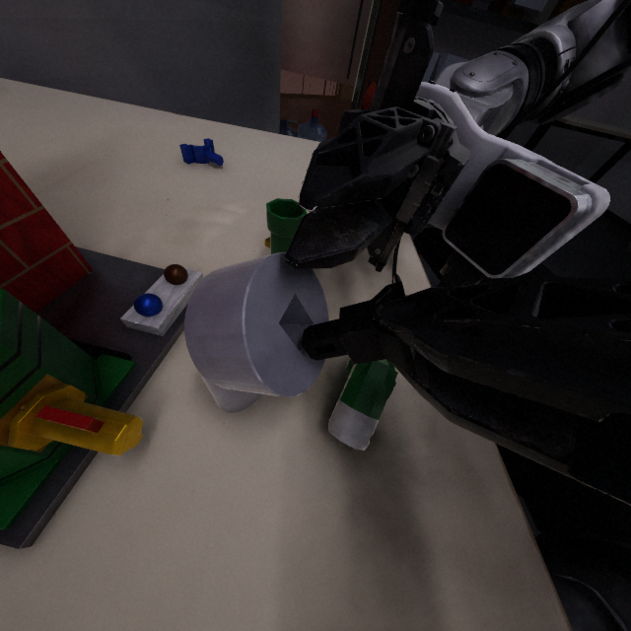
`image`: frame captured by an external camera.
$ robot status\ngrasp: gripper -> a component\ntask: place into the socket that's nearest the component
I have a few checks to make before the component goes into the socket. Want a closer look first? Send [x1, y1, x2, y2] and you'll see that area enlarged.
[240, 240, 420, 420]
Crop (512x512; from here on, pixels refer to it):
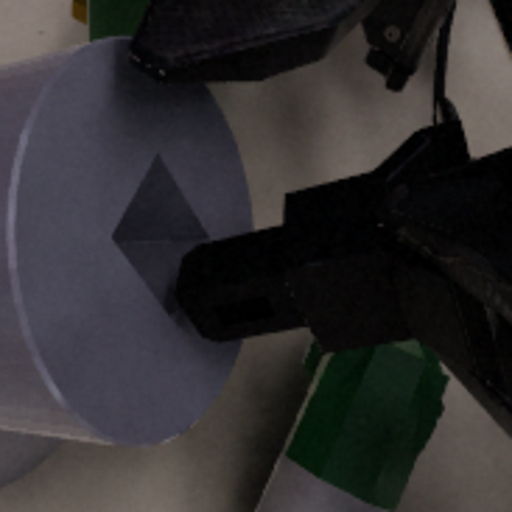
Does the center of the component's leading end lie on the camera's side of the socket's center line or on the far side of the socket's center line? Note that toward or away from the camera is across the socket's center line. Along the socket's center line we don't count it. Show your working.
Leading end at (190, 297), socket at (165, 237)
Gap along the axis ≈ 1.7 mm
Pushed straight in, it lands at (181, 297)
Its miss has a component of 14.3 px away from the camera
Scale that way ≈ 3.66 px/mm
Offset = 14.3 / 3.66 = 3.9 mm
So: far side
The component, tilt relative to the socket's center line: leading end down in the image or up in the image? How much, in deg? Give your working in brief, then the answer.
Leading end at (190, 297)
30 mm back along its center line: (385, 256)
If it were straight, that would be at (384, 297)
The difference has a component of 40.3 px up in the image
At about 7.49 px/mm, that's 40.3 / 7.49 = 5.4 mm
Its tail end leans asin(5.4 / 30) = 10° that way, so its leading end points down in the image
So: down, 10°
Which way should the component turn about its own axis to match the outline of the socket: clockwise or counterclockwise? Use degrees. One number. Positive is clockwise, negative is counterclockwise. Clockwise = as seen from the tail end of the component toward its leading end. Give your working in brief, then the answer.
Across its leading end, its midline runs from (175, 273) to (205, 320)
Matched to the socket, that would run from (175, 274) to (205, 318)
So it's rolled about 2° clockwise
So: -2
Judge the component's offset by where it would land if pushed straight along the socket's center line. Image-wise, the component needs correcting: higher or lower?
Higher
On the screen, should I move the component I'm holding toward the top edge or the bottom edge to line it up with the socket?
top
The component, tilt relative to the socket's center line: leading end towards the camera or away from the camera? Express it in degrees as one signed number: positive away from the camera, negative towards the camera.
-9
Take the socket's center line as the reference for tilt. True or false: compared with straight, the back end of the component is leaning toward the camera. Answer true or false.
false
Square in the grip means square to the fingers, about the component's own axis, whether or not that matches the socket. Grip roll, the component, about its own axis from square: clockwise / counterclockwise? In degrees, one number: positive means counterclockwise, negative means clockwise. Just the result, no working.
1
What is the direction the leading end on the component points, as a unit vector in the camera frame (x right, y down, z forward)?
[-0.91, 0.23, 0.35]
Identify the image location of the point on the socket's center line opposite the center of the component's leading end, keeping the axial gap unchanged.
(175, 237)
